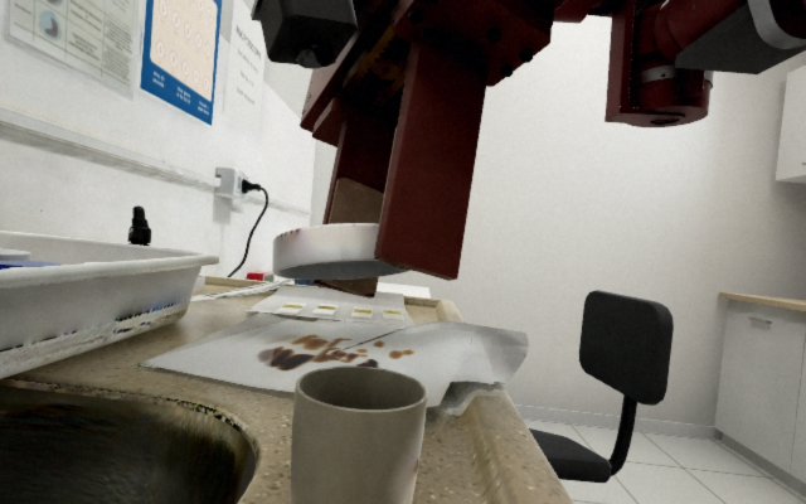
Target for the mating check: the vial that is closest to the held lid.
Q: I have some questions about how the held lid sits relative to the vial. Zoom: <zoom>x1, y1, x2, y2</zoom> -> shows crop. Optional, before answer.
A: <zoom>220, 130, 580, 490</zoom>
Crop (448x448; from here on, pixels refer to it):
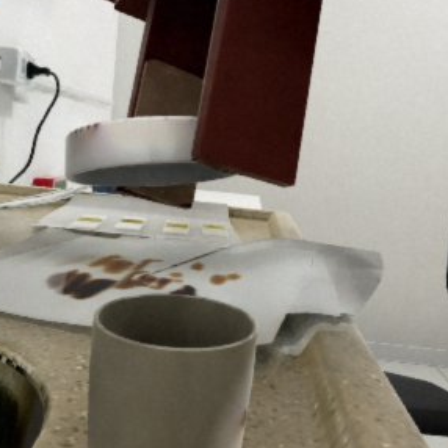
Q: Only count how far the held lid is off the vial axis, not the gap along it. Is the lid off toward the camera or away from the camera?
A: away from the camera
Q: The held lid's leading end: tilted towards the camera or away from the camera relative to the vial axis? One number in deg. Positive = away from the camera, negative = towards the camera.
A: -12
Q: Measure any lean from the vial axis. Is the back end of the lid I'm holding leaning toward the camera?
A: No.
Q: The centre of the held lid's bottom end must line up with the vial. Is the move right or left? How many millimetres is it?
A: Right, 8 mm
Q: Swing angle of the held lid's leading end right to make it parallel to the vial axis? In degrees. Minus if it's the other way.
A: -8
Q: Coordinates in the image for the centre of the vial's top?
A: (177, 317)
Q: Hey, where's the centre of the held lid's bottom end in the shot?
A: (157, 176)
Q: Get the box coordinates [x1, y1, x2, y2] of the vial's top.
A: [94, 292, 257, 349]
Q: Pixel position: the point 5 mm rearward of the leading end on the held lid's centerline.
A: (156, 155)
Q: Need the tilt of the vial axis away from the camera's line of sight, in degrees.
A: 71 degrees
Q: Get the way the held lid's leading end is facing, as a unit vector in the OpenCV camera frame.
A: [0.06, 0.98, -0.17]
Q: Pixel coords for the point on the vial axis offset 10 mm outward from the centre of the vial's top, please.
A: (181, 275)
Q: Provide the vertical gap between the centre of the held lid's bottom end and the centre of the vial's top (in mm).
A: 33 mm
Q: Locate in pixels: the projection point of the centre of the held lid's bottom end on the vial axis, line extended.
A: (190, 179)
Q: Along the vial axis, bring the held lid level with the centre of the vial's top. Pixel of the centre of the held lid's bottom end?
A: (144, 311)
